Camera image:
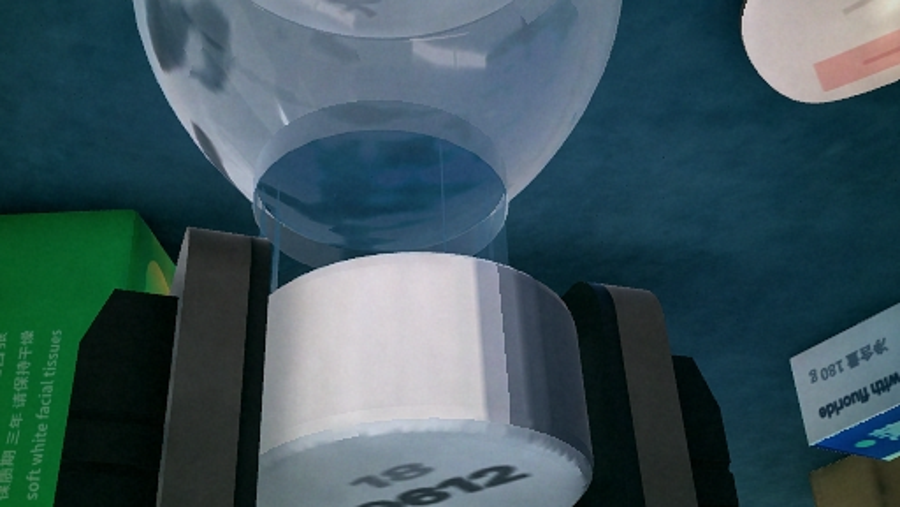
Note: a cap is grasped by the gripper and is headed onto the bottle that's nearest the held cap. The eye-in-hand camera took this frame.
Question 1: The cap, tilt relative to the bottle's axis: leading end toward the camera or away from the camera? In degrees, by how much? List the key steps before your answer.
If it were straight, the cap would be seen about 62° from end-on
It's seen about 62° from end-on
Its back end leans 62 - 62 = 0°
Final answer: 0°

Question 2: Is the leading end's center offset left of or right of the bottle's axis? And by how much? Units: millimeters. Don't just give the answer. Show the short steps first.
Leading end at (409, 333), bottle at (381, 317)
Gap along the axis ≈ 2.9 mm
Pushed straight on, it lands at (409, 307)
Its miss has a component of 27.6 px right
Scale that way ≈ 10.53 px/mm
Offset = 27.6 / 10.53 = 2.6 mm
Final answer: 2.6 mm right

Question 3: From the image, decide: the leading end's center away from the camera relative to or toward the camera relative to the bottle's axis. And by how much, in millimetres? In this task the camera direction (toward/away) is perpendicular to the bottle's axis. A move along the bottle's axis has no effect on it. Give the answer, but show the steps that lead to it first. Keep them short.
Leading end at (409, 333), bottle at (381, 317)
Gap along the axis ≈ 2.9 mm
Pushed straight on, it lands at (409, 307)
Its miss has a component of 10.2 px toward the camera
Scale that way ≈ 5.2 px/mm
Offset = 10.2 / 5.2 = 2.0 mm
Final answer: 2.0 mm toward
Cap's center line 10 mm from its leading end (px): (413, 434)
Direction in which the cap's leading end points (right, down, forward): [-0.05, -0.84, 0.54]
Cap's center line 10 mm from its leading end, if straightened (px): (411, 434)
